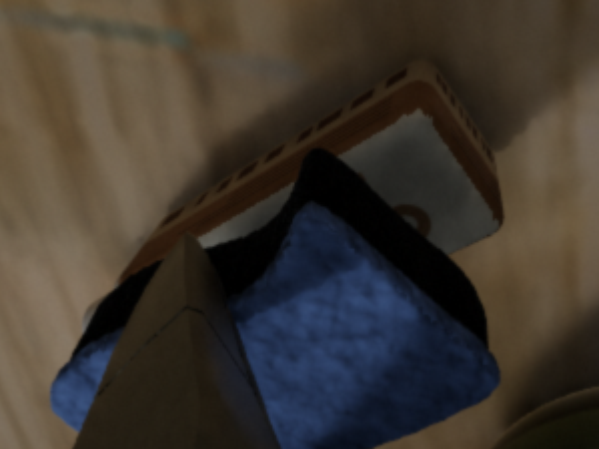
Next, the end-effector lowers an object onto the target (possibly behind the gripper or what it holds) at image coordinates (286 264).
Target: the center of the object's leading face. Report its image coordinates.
(272, 297)

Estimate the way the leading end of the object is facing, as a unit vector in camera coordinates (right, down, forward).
[0.14, -0.44, 0.89]

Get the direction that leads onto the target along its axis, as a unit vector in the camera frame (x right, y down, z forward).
[0.25, -0.44, 0.86]

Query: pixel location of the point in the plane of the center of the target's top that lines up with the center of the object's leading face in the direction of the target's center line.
(292, 243)

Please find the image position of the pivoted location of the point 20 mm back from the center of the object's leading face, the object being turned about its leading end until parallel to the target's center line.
(257, 336)

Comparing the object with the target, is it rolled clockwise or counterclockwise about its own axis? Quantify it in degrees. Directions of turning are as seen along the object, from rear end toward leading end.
7° counterclockwise

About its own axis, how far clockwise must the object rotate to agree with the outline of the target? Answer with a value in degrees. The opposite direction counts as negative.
7

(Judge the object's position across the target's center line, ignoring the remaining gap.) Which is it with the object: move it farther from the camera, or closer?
Move it farther from the camera, 10.0 mm.

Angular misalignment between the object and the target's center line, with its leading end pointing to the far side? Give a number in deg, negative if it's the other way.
2
